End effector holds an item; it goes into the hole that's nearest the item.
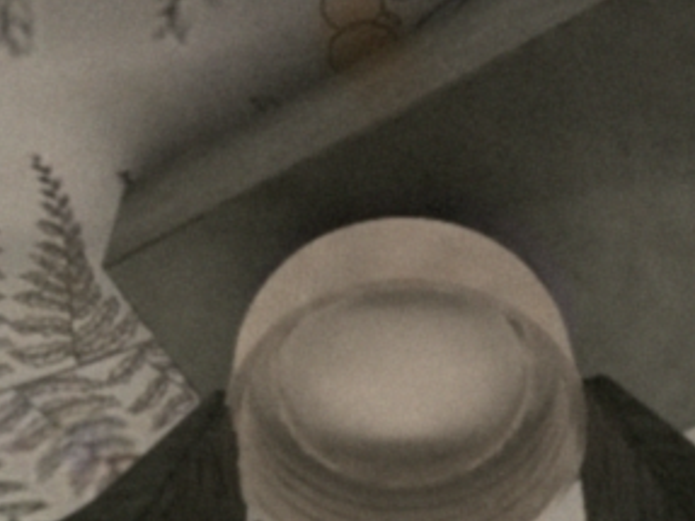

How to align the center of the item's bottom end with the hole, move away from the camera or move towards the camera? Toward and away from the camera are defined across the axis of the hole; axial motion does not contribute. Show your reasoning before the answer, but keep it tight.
Leading end at (402, 360), hole at (410, 342)
Gap along the axis ≈ 21.0 mm
Pushed straight in, it lands at (390, 280)
Its miss has a component of 64.5 px towards the camera
Scale that way ≈ 6.31 px/mm
Offset = 64.5 / 6.31 = 10.2 mm
So: away
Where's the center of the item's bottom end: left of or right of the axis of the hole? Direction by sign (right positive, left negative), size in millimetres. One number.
-1.4
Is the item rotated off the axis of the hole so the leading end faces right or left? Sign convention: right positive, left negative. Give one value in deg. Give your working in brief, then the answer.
Leading end at (402, 360)
10 mm back along its center line: (404, 406)
If it were straight, that would be at (409, 405)
The difference has a component of 4.9 px left
At about 8.71 px/mm, that's 4.9 / 8.71 = 0.6 mm
Its back end leans asin(0.6 / 10) = 3° that way, so its leading end points right
So: 3
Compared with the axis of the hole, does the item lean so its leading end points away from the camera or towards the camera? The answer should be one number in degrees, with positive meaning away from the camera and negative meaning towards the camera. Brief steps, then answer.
Leading end at (402, 360)
10 mm back along its center line: (404, 406)
If it were straight, that would be at (409, 405)
The difference has a component of 0.7 px away from the camera
At about 7.27 px/mm, that's 0.7 / 7.27 = 0.1 mm
Its back end leans asin(0.1 / 10) = 1° that way, so its leading end points towards the camera
So: -1
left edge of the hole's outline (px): (266, 364)
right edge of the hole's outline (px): (554, 320)
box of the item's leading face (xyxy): [240, 213, 563, 488]
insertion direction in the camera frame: [-0.08, -0.50, 0.86]
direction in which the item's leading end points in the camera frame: [-0.02, -0.52, 0.86]
